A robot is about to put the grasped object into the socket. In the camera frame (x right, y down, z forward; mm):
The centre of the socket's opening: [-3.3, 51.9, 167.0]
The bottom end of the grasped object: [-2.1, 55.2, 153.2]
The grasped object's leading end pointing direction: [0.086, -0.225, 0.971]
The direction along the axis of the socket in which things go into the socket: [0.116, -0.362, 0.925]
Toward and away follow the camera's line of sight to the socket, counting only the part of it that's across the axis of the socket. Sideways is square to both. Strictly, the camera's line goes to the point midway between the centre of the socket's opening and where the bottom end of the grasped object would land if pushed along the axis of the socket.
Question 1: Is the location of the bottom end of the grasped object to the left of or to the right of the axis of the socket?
Right
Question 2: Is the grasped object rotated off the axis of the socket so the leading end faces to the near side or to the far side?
Far side
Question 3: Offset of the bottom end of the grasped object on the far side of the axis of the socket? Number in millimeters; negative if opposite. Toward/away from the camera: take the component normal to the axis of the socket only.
-2
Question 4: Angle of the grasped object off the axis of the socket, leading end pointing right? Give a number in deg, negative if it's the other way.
0
